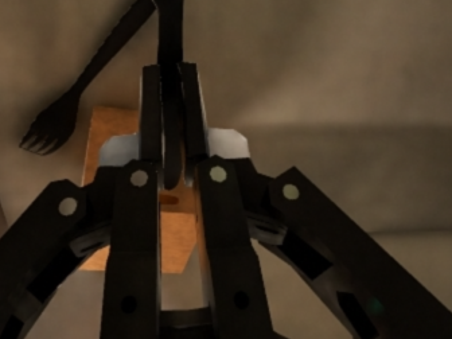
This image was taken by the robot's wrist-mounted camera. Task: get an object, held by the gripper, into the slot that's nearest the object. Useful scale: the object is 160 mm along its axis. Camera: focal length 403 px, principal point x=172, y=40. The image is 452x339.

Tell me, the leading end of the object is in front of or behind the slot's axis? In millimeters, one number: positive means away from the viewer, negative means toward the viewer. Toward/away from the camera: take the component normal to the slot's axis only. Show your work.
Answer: Leading end at x=169, y=188, slot at x=162, y=199
Gap along the axis ≈ 3.6 mm
Pushed straight in, it lands at x=167, y=192
Its miss has a component of 7.6 px away from the viewer
Scale that way ≈ 1.87 px/mm
Offset = 7.6 / 1.87 = 4.1 mm
Final answer: +4.1

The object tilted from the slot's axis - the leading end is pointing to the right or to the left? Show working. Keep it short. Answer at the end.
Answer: Leading end at x=169, y=188
50 mm back along its center line: x=168, y=108
If it were straight, that would be at x=196, y=110
The difference has a component of 27.1 px to the left
At about 2.57 px/mm, that's 27.1 / 2.57 = 10.5 mm
Its back end leans asin(10.5 / 50) = 12° that way, so its leading end points to the right
Final answer: Right

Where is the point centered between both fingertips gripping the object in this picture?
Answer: x=170, y=80

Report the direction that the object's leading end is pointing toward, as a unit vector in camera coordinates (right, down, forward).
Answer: [0.00, 0.83, 0.56]

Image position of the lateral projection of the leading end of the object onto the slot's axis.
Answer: x=164, y=194
